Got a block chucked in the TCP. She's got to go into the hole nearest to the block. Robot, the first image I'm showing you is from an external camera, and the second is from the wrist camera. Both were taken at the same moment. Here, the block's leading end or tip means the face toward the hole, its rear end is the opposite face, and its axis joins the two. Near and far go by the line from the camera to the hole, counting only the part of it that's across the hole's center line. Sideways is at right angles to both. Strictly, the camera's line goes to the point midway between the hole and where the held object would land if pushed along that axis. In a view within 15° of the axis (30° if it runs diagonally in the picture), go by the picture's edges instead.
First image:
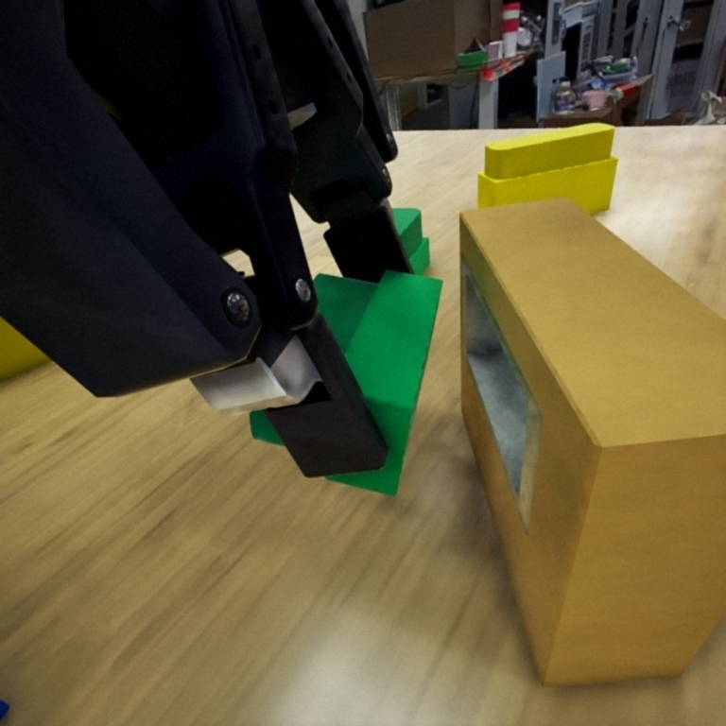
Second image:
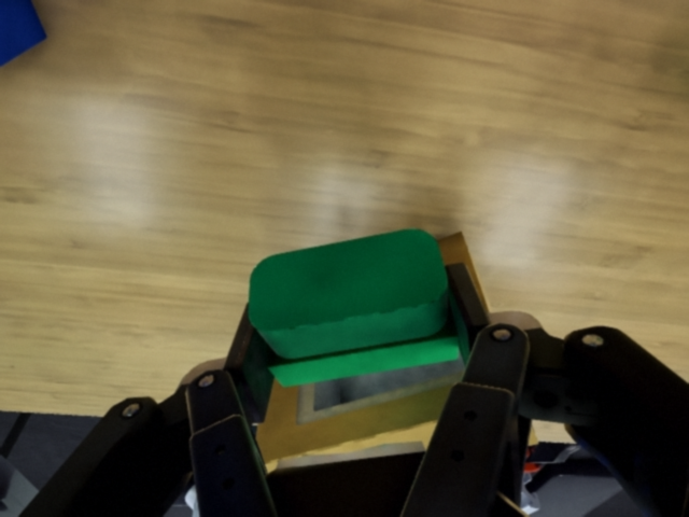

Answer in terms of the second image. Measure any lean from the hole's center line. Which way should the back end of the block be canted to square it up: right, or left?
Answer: It should be canted left.
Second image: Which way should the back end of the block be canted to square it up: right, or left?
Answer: It should be canted left.
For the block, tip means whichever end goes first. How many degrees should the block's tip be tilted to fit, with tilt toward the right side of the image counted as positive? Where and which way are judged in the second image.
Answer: 8°
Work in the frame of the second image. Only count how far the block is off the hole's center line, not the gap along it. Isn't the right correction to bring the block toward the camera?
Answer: No
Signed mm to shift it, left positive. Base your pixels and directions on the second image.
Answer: -1.1 mm
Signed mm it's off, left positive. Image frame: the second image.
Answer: 1.1 mm
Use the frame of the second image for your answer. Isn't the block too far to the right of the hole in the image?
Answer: No
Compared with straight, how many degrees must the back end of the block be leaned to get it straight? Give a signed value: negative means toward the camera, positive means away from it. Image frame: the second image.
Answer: +18°
